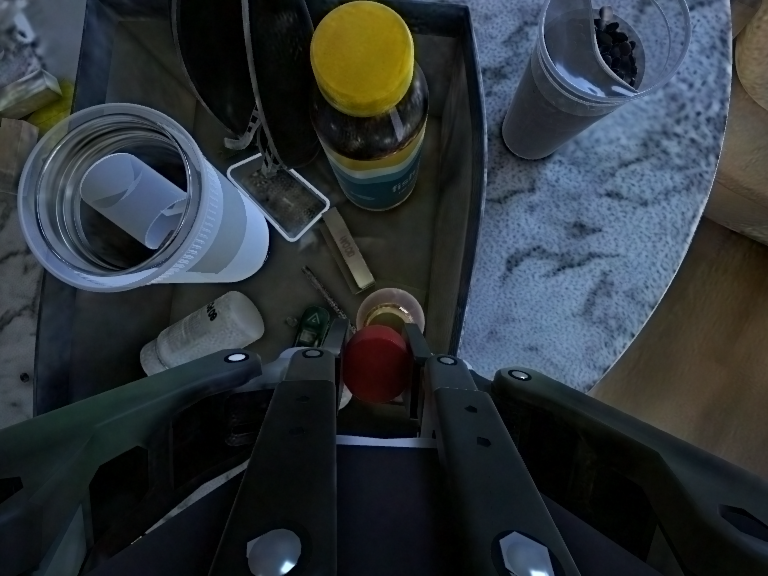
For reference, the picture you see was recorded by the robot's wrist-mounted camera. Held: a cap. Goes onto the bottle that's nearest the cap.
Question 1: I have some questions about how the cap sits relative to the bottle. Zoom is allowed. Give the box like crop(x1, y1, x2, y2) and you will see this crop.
crop(330, 300, 440, 410)
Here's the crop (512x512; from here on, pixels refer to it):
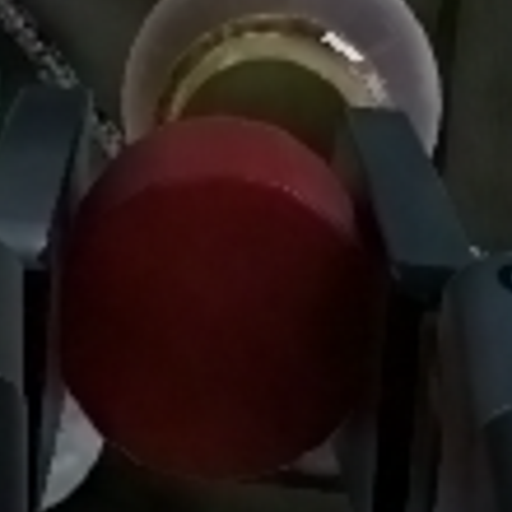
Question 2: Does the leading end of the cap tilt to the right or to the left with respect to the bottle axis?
Left
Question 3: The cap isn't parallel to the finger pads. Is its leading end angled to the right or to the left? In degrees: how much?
0.6° right
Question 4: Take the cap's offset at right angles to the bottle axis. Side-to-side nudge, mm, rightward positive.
3.6 mm
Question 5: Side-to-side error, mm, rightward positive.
-3.6 mm
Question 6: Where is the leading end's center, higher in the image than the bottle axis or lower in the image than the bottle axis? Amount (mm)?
6.5 mm lower
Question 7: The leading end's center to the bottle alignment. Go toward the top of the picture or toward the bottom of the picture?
Up
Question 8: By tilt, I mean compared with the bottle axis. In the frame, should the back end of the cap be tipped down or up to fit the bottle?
up
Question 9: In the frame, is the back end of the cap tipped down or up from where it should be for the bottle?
down
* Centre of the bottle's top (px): [266, 153]
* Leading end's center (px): [216, 251]
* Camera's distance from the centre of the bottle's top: 13.9 cm
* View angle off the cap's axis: 23.4°
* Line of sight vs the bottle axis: 5.6°
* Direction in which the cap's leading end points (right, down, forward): [-0.03, -0.20, 0.98]
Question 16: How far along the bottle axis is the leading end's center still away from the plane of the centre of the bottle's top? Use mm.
Can't tell exactly when looking along the axis: about 6 to 21 mm. A look from the side would settle it.
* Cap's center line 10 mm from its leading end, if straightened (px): [208, 273]
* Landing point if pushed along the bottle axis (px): [228, 222]
